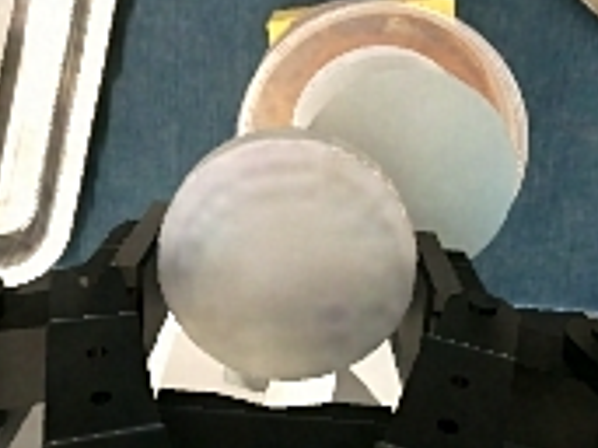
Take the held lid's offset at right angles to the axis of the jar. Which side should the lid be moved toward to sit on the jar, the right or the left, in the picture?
right
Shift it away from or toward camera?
Toward
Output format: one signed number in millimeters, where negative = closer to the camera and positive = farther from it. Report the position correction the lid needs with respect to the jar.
-6.7
